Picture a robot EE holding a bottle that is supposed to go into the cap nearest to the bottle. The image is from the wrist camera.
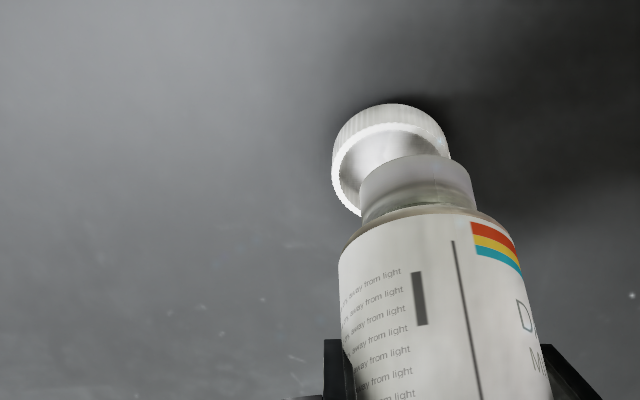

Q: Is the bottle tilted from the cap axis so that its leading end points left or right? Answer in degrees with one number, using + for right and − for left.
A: -1

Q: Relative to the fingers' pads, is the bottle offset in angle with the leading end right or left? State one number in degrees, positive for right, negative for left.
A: -2

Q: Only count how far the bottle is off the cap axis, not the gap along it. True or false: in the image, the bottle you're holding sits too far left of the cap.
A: False

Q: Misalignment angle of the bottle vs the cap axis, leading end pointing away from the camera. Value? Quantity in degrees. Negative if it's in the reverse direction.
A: -18
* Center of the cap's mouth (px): (391, 176)
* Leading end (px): (414, 190)
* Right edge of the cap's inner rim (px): (445, 170)
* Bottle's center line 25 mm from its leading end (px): (424, 258)
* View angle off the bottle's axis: 53°
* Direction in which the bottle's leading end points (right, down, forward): [-0.02, -0.80, 0.60]
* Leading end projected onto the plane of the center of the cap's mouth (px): (412, 173)
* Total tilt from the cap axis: 18°
